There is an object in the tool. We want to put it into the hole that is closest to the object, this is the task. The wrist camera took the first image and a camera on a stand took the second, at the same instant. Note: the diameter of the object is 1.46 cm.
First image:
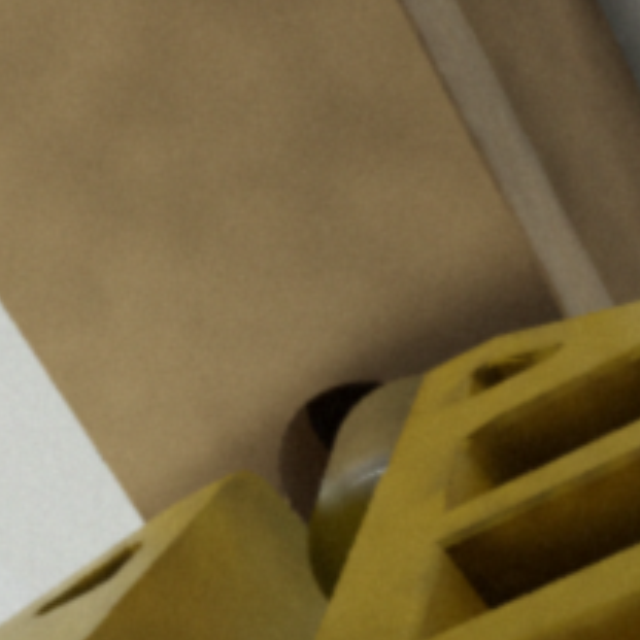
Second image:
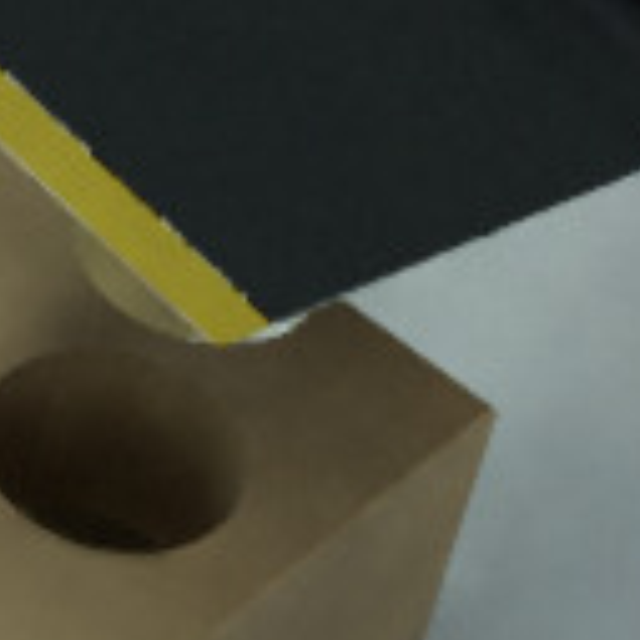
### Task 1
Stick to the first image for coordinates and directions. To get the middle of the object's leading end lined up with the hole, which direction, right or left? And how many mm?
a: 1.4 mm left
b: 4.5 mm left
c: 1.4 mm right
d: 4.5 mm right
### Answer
b

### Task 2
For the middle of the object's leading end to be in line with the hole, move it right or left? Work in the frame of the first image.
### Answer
Left

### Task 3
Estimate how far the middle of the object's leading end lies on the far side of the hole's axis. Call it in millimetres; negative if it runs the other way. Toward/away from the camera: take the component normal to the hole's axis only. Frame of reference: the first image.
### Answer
-6.3

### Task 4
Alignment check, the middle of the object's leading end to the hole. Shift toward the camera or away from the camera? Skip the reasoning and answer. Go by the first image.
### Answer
Away
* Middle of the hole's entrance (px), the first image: [372, 468]
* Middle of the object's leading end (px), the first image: [433, 463]
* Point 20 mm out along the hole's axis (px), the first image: [335, 609]
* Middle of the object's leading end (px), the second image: [199, 254]
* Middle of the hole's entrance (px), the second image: [112, 450]
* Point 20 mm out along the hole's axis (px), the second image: [184, 200]
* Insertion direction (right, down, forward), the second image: [-0.20, 0.66, 0.72]
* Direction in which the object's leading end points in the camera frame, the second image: [-0.21, 0.67, 0.71]
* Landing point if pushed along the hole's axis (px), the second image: [166, 365]
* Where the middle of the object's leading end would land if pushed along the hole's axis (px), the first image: [441, 411]

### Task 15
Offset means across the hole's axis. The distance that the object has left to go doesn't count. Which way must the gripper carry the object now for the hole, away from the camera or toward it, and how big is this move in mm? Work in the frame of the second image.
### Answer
Toward the camera, 7.6 mm.
